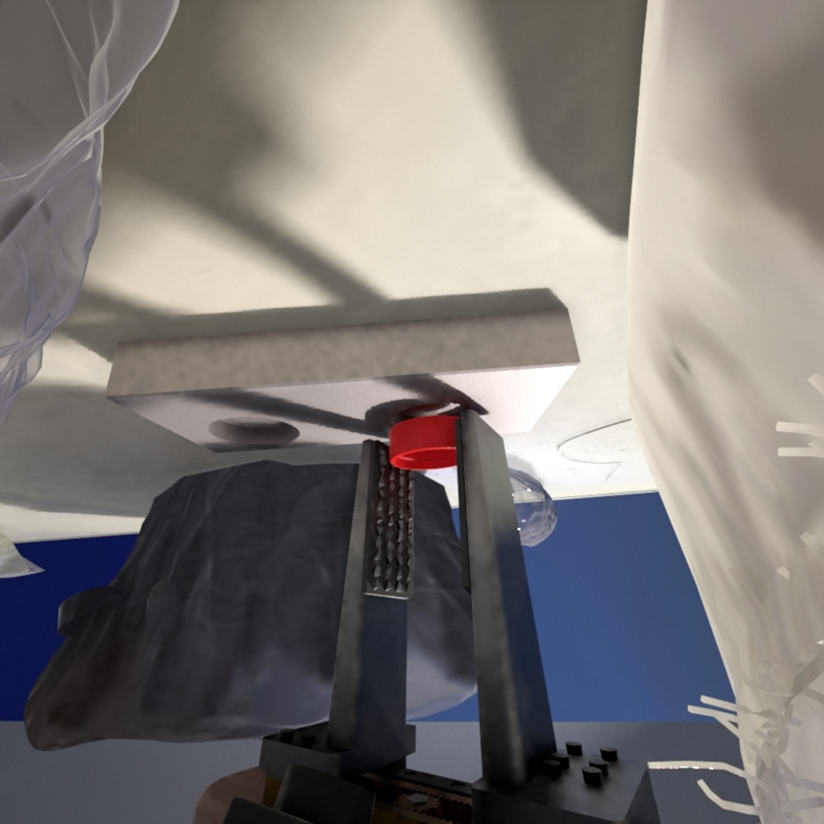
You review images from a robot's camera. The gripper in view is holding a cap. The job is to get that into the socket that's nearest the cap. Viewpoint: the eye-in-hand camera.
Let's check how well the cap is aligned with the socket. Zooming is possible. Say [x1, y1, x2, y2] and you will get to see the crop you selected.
[330, 320, 510, 500]
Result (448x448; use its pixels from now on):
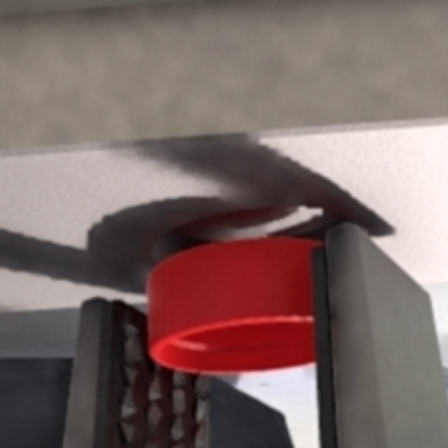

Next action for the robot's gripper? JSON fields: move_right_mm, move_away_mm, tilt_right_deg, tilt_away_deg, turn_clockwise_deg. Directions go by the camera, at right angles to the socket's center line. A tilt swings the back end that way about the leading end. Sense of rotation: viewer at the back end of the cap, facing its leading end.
{"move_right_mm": 1.5, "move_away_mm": -1.6, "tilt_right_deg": 0, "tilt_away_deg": 0, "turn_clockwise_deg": 0}
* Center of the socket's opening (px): [259, 248]
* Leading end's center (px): [250, 271]
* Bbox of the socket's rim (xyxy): [151, 207, 367, 282]
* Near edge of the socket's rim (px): [256, 207]
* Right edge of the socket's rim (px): [367, 239]
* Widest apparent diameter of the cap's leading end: 210 px
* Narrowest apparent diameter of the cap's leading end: 67 px
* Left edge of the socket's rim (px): [152, 257]

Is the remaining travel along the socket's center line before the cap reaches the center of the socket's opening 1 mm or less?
No
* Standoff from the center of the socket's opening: 0.3 cm
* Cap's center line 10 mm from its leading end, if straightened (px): [256, 339]
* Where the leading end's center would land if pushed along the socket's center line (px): [249, 253]
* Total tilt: 0.2 degrees
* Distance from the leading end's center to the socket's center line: 0.2 cm
